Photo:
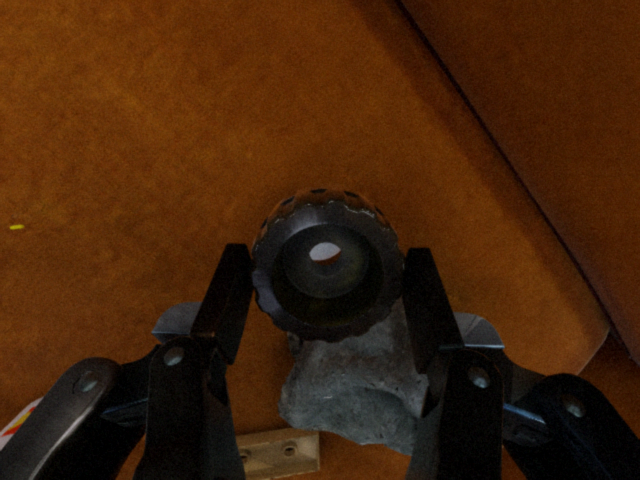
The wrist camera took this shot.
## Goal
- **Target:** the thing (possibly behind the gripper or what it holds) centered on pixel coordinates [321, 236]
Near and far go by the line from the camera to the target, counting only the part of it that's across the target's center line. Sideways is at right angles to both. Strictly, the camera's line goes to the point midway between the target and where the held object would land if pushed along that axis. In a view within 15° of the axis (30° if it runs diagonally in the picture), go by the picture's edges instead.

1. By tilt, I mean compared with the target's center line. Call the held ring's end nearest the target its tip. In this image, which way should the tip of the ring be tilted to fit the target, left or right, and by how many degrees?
Left, 6 degrees
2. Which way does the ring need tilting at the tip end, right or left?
Left
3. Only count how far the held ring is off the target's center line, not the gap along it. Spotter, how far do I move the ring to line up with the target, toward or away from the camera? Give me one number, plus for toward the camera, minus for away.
+3.9 mm
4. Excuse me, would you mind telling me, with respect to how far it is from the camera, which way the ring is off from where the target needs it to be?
Too far from the camera
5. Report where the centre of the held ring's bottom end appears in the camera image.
(325, 249)
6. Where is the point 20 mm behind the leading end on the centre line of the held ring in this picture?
(326, 266)
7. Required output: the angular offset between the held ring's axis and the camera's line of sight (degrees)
20
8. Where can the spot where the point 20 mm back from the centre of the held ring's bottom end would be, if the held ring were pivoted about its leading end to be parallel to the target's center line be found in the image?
(332, 265)
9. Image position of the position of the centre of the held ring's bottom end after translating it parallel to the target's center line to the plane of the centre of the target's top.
(322, 244)
